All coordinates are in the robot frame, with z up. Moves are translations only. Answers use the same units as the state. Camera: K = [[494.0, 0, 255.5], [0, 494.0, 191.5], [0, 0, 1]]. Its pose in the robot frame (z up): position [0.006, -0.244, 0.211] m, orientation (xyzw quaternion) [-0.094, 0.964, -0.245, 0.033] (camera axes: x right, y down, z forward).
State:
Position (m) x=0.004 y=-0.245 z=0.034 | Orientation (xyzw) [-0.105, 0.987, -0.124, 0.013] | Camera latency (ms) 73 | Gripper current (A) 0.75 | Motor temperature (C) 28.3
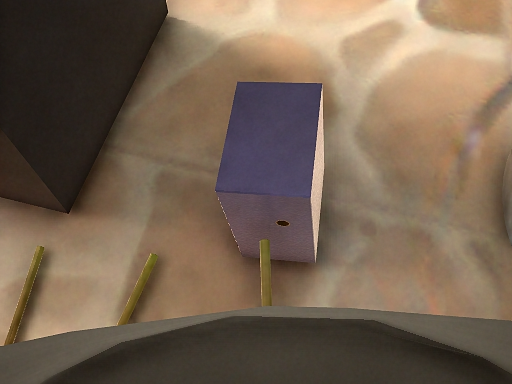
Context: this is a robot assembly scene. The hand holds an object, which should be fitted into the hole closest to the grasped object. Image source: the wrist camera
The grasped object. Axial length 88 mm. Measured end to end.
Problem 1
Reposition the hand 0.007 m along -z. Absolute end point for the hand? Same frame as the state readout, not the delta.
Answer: x=0.004 y=-0.245 z=0.027
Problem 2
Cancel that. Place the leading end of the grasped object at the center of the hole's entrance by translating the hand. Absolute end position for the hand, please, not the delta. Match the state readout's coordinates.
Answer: x=-0.002 y=-0.251 z=0.039
